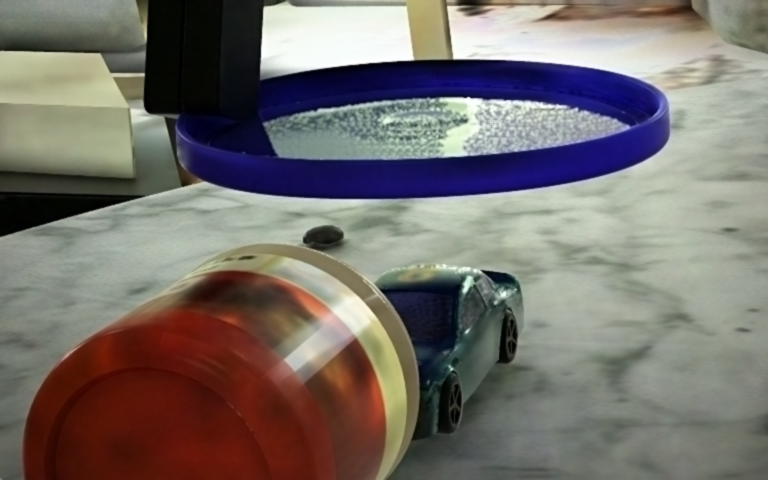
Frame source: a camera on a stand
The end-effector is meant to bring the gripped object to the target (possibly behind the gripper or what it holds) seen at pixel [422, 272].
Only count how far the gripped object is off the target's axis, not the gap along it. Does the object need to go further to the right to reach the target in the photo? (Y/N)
N
